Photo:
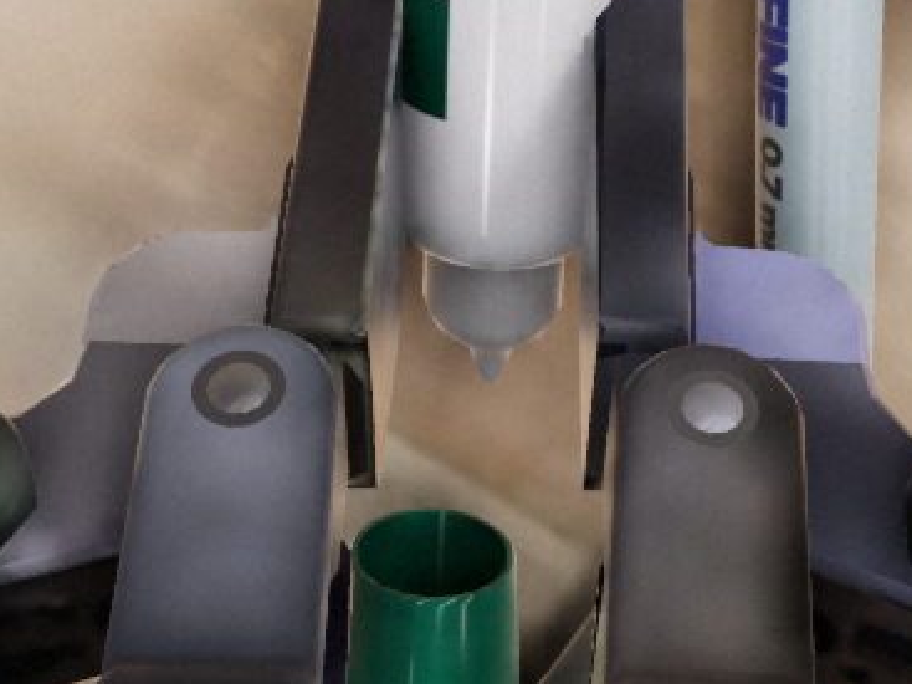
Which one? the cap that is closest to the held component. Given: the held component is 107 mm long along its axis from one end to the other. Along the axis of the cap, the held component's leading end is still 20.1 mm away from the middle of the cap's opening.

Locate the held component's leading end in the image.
(489, 379)
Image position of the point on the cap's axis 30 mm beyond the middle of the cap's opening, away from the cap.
(451, 258)
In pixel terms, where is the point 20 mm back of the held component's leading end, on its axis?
(501, 175)
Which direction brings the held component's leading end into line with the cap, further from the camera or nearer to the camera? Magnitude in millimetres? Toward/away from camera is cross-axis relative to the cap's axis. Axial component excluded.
3.0 mm further
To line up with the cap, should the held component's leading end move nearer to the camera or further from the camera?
Further
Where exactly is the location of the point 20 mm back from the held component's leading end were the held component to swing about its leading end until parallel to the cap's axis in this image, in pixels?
(504, 167)
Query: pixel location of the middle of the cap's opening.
(432, 553)
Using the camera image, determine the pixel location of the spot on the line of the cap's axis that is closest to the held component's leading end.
(444, 360)
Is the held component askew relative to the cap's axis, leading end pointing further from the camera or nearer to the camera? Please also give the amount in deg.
5° further
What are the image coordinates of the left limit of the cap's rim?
(356, 549)
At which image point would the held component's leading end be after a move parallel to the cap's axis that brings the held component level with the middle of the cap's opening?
(475, 574)
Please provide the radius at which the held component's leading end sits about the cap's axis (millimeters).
5.0
